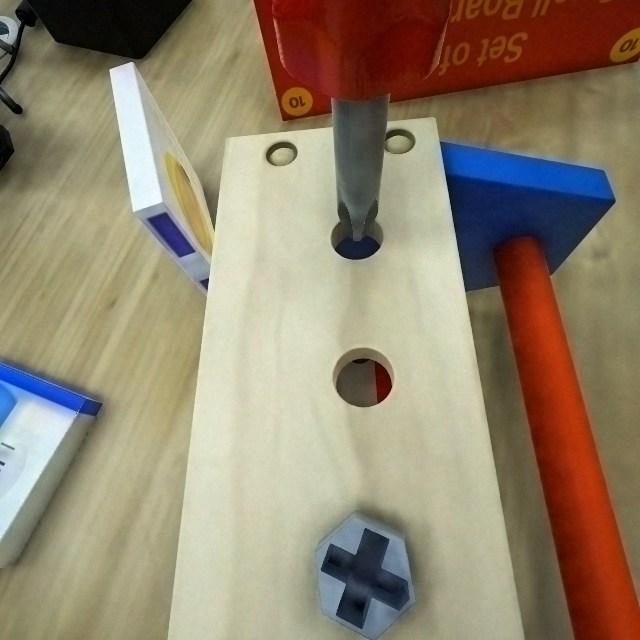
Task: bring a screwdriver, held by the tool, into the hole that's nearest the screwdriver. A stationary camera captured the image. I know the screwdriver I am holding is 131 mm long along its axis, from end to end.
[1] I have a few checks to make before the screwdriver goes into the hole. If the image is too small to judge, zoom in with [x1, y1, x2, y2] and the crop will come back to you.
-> [300, 120, 440, 260]
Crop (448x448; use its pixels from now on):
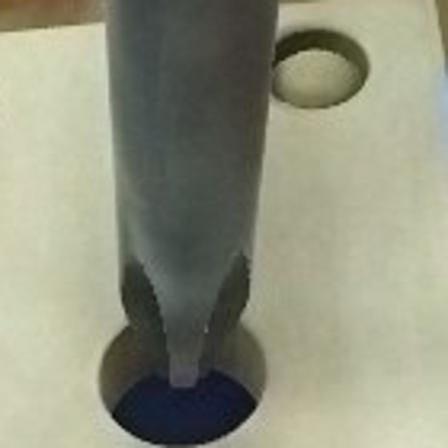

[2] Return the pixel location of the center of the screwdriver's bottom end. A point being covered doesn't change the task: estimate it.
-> (182, 369)

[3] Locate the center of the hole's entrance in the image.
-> (181, 374)

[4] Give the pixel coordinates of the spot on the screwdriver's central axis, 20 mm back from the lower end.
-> (186, 215)

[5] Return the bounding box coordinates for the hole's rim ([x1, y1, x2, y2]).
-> [99, 306, 265, 445]

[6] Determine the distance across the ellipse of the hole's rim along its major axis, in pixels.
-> 167

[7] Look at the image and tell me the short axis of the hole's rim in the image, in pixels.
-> 139

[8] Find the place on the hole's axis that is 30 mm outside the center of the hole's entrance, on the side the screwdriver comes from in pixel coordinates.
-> (167, 112)

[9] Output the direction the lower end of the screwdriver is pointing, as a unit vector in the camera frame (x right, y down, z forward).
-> [0.08, 0.36, 0.93]

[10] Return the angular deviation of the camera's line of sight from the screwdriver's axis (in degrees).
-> 33

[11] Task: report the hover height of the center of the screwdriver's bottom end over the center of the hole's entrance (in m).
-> 0.0011

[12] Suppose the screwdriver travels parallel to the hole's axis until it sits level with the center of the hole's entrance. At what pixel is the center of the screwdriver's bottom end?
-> (182, 376)

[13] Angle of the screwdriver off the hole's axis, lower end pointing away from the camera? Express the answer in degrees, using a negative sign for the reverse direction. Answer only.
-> +2

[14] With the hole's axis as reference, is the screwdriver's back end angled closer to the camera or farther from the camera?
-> Closer

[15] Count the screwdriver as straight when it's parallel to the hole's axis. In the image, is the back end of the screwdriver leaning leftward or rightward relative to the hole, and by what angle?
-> Rightward, 2°

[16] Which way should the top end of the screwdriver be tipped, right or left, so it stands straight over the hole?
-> It should be tipped left.

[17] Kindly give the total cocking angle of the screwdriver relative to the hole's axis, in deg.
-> 3
